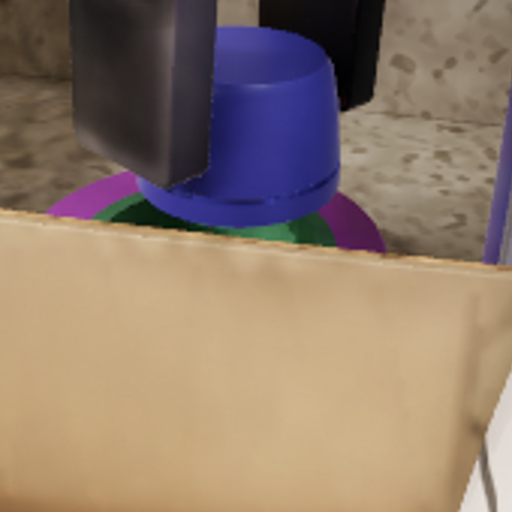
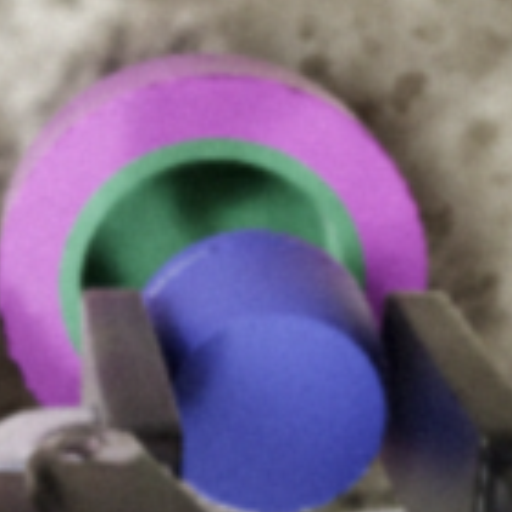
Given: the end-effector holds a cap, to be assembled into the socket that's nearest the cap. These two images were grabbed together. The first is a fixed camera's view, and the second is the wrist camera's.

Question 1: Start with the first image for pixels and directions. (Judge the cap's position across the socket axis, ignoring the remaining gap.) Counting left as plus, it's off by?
-4.9 mm
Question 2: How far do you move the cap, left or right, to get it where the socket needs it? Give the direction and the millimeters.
4.9 mm left
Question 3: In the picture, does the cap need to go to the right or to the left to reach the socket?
It needs to go to the left.
